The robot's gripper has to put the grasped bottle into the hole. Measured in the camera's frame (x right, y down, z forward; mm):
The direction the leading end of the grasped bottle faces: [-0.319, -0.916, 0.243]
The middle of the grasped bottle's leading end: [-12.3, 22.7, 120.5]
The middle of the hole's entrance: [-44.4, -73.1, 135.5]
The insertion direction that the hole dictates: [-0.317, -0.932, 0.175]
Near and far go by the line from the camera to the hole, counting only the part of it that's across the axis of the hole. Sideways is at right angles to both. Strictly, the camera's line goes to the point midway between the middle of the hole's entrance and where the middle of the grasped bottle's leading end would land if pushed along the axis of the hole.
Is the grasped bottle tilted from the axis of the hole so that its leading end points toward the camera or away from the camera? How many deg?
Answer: away, 4°

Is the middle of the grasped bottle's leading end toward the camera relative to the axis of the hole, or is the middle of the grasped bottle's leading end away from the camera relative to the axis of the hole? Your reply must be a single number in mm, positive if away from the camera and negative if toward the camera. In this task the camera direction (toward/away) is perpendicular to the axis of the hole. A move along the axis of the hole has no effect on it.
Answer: 3.0

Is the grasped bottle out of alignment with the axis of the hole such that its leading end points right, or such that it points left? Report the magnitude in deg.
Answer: 0°
